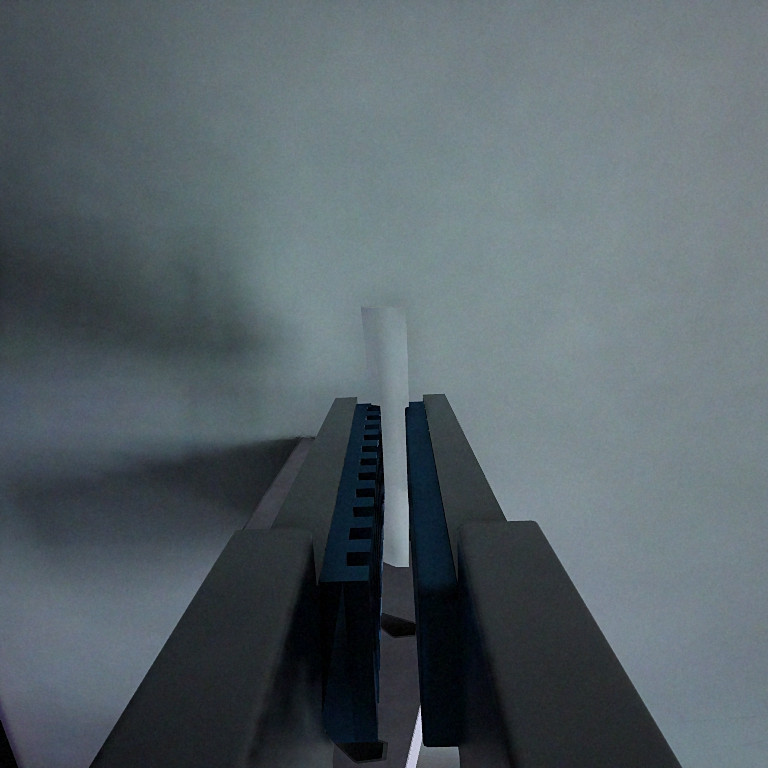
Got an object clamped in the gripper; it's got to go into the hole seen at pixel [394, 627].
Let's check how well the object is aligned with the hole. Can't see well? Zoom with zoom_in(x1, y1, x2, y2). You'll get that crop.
zoom_in(220, 400, 530, 710)
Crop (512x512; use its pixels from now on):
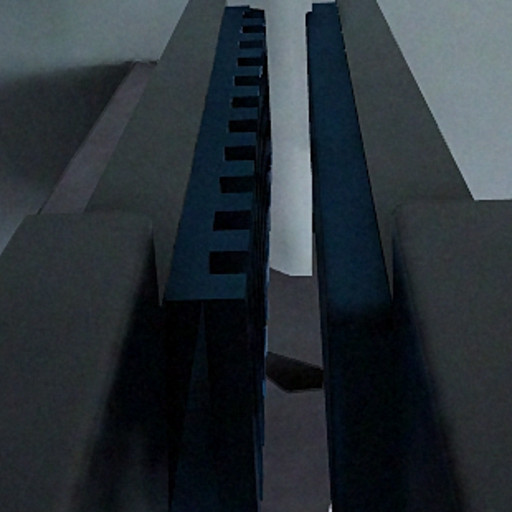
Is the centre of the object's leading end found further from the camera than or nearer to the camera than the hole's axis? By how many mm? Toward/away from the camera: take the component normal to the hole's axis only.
8 mm further
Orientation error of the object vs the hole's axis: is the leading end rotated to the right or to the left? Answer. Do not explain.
right
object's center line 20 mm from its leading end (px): (281, 119)
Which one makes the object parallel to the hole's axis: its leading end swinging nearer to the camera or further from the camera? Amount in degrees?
10° further
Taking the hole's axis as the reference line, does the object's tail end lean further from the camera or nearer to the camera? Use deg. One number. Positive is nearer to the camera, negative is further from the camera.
-10
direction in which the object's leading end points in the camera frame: [0.05, 0.90, 0.43]
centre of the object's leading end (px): (289, 270)
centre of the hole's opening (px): (288, 374)
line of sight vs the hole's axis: 30°
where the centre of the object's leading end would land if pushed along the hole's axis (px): (287, 312)
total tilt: 11°
